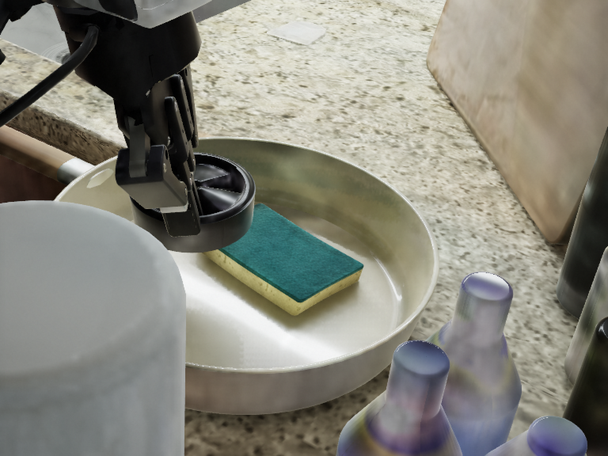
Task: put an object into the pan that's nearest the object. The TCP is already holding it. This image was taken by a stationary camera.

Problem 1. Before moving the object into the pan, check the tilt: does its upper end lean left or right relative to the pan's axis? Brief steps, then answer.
Lower end at [193, 215]
10 mm back along its center line: [193, 204]
If it were straight, that would be at [193, 204]
The difference has a component of 0.5 px left
At about 1.41 px/mm, that's 0.5 / 1.41 = 0.4 mm
Its upper end leans asin(0.4 / 10) = 2° that way, so its lower end points right
=> left
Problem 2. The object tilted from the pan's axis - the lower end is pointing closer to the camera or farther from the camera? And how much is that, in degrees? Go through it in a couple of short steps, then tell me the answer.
If it were straight, the object would be seen about 56° from end-on
It's seen about 55° from end-on
Its upper end leans 56 - 55 = 1° closer to the camera, so its lower end points farther from the camera
=> 1° farther
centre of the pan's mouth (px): [242, 233]
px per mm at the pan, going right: 1.4
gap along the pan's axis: 10.9 mm
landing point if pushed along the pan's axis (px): [192, 228]
